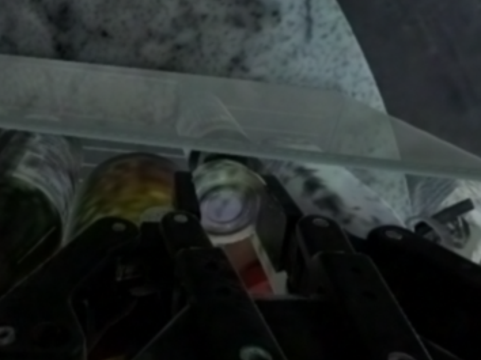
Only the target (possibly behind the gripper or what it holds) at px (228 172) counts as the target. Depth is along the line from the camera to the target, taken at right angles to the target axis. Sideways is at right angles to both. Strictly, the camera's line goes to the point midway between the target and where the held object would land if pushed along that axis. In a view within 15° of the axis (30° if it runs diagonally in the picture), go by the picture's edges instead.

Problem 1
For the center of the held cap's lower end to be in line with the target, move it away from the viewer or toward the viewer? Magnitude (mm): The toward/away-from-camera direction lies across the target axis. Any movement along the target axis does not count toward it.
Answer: 4 mm toward
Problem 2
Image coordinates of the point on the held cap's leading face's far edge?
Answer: x=231, y=215
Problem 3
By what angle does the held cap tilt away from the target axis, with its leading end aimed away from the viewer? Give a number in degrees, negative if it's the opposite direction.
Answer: -6
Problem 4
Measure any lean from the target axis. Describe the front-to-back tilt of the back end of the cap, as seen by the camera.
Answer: Leaning away from the camera
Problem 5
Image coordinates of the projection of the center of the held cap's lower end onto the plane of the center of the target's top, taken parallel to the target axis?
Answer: x=218, y=187
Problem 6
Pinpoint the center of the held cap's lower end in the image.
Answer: x=219, y=189
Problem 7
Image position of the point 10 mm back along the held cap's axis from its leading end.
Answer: x=223, y=204
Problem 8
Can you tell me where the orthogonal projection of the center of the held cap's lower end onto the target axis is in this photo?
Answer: x=229, y=174
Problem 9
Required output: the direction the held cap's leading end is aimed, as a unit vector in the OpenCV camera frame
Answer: [0.02, -0.54, 0.84]
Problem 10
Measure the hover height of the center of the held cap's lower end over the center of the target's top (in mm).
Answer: 2
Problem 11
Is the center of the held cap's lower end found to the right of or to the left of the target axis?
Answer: Left
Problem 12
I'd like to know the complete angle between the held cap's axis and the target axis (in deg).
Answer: 8
